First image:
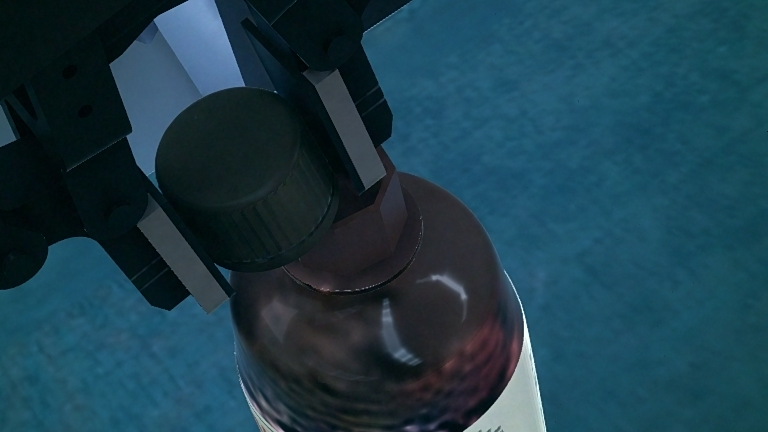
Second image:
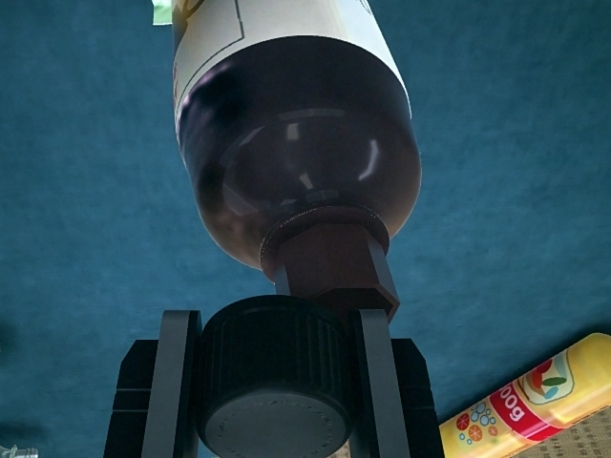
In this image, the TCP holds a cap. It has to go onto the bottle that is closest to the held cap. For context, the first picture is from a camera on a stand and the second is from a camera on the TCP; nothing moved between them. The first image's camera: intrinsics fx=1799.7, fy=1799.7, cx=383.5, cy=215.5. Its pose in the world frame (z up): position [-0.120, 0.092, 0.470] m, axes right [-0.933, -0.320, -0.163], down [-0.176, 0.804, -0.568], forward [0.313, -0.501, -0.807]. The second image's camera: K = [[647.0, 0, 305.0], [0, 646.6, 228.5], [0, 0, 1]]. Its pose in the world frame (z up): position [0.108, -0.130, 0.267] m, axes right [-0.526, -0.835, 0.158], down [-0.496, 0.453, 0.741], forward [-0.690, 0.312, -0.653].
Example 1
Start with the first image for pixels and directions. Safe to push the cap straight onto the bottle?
No. Swing the cap's rear end 8 degrees right and 3 degrees closer to the camera, pivoting on its leading end. Shift the cap 0.0141 m right and 0.0049 m farther from the camera. Then slide it straight on.
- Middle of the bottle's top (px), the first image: [331, 176]
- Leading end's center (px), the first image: [264, 206]
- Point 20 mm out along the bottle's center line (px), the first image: [311, 113]
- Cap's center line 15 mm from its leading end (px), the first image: [235, 161]
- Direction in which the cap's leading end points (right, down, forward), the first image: [0.30, 0.55, 0.78]
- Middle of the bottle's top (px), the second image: [341, 318]
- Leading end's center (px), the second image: [274, 344]
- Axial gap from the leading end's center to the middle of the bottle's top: 0.0044 m
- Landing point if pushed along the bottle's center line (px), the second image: [271, 326]
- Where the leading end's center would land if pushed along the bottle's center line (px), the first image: [269, 219]

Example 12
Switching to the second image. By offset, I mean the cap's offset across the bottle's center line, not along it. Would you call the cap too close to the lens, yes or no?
Yes

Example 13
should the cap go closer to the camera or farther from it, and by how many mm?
farther from the camera, 2.2 mm
